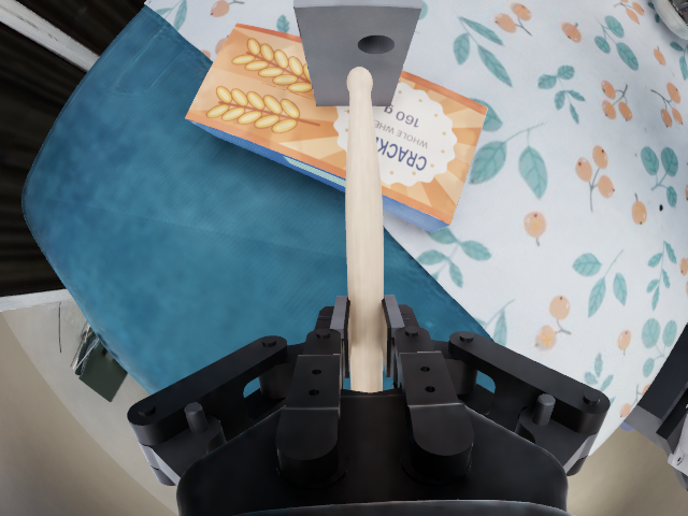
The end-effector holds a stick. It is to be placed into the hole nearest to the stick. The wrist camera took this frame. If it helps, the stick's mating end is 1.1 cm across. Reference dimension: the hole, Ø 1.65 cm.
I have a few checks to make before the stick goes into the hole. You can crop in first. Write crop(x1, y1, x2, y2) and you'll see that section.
crop(290, 0, 440, 150)
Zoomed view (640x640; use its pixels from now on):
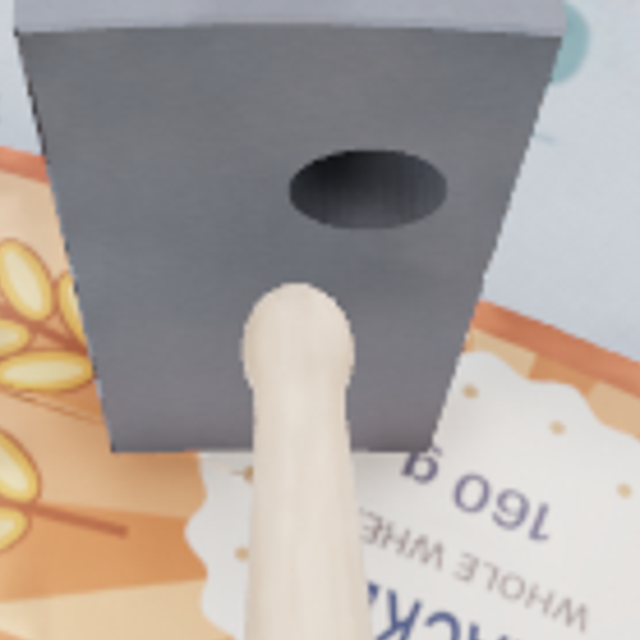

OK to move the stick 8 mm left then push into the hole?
Not yet. That move goes the wrong way. Tilt the stick's rear end 9° to the near side, pivoting on its leading end. Move the stick 8 mm right. Then slide it straight in.
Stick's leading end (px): [294, 286]
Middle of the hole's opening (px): [368, 191]
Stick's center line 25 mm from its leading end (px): [304, 517]
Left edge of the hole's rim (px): [288, 193]
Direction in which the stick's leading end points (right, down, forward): [-0.03, -0.98, -0.20]
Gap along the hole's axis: 12 mm
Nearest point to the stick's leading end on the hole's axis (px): [373, 286]
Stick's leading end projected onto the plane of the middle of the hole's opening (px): [292, 192]
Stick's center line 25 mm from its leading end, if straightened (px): [300, 506]
